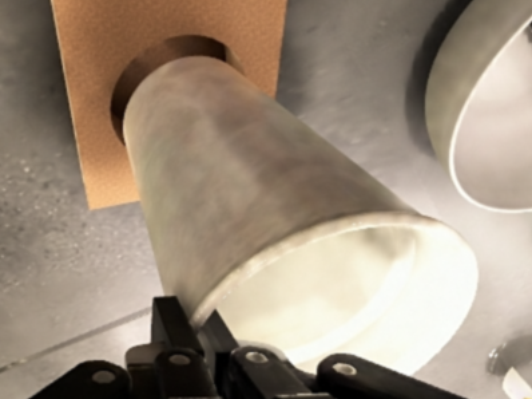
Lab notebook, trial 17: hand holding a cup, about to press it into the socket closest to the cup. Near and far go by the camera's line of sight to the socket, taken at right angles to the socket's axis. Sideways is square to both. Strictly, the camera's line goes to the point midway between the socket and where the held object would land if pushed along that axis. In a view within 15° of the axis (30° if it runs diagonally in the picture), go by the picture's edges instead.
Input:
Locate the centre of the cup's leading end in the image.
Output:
(185, 118)

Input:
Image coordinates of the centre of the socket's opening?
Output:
(178, 103)

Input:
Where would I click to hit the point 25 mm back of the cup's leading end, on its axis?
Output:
(200, 142)

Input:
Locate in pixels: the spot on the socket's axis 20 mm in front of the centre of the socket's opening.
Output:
(188, 123)

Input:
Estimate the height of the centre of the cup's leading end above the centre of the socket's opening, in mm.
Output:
16.3

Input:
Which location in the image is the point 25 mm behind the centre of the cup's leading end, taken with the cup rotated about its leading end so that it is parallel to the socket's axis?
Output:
(199, 145)

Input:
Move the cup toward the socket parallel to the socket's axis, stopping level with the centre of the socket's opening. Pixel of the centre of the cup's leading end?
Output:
(177, 102)

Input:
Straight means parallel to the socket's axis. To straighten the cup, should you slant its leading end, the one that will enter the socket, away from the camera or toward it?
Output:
toward

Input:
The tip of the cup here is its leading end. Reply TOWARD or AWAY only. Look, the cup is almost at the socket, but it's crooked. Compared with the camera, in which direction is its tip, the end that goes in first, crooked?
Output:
AWAY

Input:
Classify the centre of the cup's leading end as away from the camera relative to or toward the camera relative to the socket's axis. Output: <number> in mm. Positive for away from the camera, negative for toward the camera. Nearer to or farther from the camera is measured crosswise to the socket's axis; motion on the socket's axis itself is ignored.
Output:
-1.1

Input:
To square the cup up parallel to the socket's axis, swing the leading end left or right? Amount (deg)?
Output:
3° right
